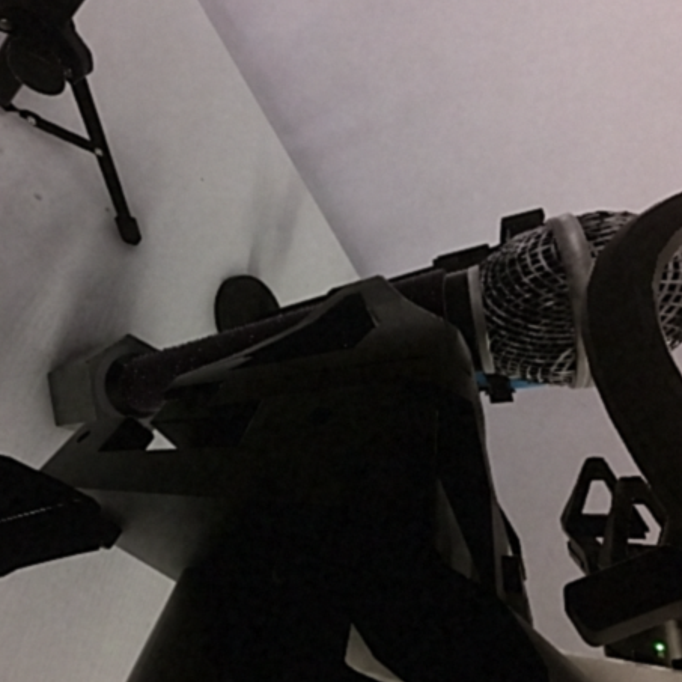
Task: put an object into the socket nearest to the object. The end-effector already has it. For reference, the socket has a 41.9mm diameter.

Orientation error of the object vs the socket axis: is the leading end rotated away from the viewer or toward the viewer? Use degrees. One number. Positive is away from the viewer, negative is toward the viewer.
1
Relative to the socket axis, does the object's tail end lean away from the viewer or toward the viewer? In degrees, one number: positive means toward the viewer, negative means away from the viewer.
1
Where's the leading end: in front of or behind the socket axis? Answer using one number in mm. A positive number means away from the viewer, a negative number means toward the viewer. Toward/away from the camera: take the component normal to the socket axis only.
3.3
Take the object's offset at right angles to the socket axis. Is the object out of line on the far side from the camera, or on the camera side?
On the far side from the camera, 3.3 mm.
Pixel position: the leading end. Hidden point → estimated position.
[146, 383]
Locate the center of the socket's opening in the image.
[139, 385]
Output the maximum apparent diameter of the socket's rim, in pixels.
67 px
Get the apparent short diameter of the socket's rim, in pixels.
62 px
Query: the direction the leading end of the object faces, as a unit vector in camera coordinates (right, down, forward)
[-0.85, 0.13, 0.51]
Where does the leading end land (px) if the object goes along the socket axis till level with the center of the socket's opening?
[143, 384]
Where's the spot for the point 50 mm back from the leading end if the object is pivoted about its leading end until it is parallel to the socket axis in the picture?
[201, 372]
